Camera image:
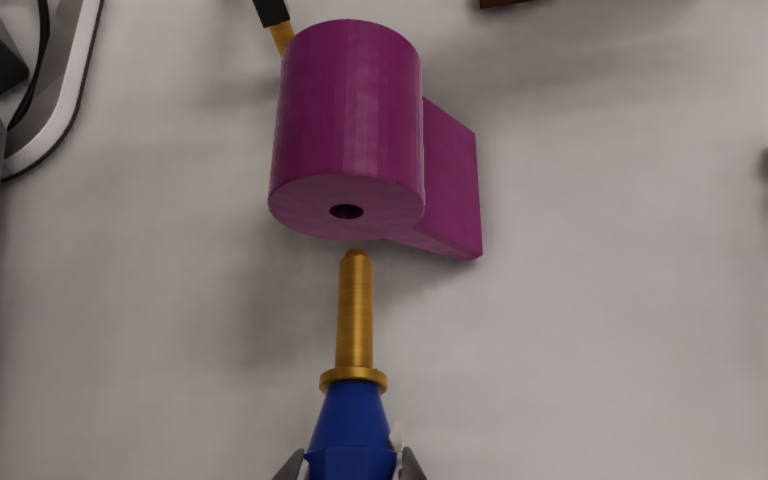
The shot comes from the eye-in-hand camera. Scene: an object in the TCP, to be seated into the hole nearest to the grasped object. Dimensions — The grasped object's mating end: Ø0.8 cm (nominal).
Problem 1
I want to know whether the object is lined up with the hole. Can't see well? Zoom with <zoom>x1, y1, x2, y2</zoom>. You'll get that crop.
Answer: <zoom>220, 160, 490, 430</zoom>
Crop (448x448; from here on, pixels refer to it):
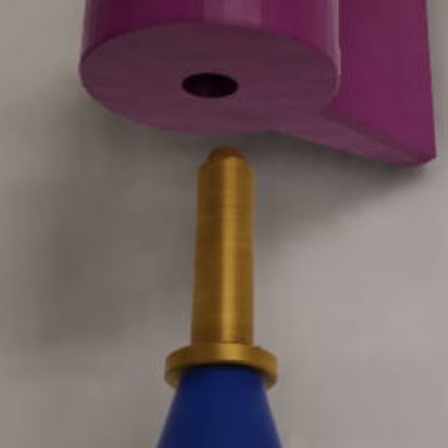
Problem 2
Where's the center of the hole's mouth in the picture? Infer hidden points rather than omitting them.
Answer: x=210, y=85
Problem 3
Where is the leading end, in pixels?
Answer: x=226, y=154
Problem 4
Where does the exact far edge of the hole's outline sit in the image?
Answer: x=209, y=97
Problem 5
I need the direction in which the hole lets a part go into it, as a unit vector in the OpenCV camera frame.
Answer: [0.01, -0.92, 0.39]
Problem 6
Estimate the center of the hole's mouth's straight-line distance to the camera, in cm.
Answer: 14.0 cm
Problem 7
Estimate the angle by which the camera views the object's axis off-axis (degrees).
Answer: 57.9 deg
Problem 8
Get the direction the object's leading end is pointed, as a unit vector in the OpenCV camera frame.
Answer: [-0.01, -0.83, 0.55]
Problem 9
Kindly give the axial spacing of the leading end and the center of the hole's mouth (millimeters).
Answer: 13 mm
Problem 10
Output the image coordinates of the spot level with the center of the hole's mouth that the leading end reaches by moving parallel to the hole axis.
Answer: x=228, y=75
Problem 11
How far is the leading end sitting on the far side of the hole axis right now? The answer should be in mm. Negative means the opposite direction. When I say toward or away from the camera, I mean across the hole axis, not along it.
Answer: -4
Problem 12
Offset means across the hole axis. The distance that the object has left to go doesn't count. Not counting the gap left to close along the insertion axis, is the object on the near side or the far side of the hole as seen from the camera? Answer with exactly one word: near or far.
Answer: near
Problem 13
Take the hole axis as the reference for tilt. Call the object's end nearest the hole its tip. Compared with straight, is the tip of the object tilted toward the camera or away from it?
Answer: The tip is tilted 10.8° away from the camera.
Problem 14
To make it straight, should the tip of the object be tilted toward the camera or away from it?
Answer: The tip should be tilted 10.8° toward the camera.
